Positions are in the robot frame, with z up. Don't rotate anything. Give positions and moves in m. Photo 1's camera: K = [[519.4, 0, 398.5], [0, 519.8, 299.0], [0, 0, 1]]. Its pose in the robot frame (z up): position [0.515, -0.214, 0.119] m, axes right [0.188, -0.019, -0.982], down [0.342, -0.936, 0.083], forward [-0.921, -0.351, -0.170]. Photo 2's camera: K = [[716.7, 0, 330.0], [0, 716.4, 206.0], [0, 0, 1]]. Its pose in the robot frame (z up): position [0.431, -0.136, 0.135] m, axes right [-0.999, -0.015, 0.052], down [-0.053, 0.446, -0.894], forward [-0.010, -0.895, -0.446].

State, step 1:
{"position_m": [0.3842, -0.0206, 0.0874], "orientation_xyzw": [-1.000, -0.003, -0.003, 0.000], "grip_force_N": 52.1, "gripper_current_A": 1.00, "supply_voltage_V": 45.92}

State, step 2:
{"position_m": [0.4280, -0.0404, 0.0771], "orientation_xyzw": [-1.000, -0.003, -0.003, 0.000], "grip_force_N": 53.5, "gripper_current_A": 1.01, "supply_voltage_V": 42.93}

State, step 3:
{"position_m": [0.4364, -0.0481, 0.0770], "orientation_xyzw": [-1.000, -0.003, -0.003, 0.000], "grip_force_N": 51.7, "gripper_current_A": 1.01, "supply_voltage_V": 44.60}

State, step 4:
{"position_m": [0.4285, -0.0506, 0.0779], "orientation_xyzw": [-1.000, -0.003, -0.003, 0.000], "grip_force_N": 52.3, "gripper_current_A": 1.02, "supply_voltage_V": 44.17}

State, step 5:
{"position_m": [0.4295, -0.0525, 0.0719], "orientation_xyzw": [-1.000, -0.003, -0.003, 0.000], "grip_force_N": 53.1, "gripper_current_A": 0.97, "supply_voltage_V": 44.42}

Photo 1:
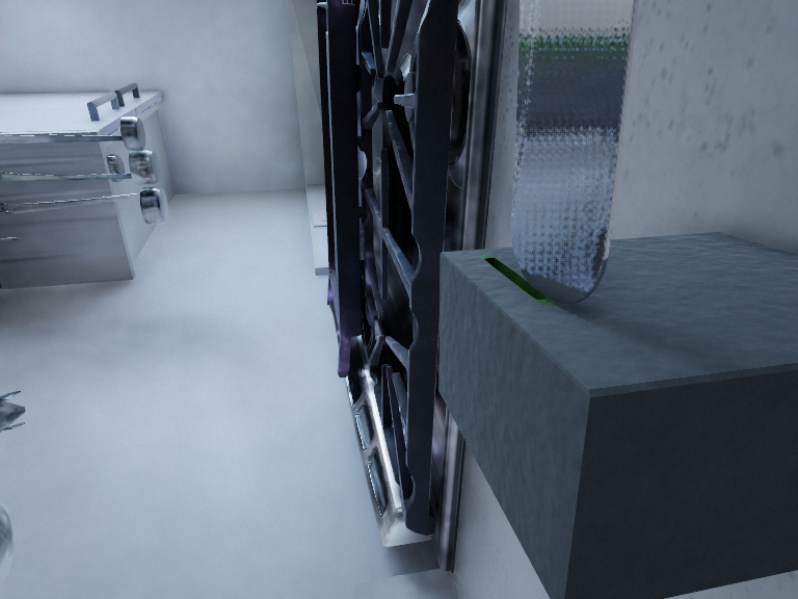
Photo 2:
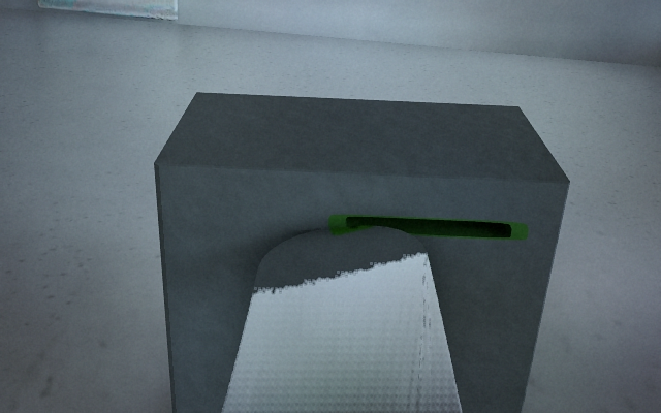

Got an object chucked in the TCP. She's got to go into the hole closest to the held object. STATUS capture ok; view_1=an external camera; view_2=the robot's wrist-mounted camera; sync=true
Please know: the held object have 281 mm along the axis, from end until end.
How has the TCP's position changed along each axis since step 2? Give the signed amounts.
[0.0015, -0.0121, -0.0052]
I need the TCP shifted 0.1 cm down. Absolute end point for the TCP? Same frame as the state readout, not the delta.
[0.4295, -0.0525, 0.0709]
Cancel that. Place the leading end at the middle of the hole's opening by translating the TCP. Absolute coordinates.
[0.4140, -0.0531, 0.0729]
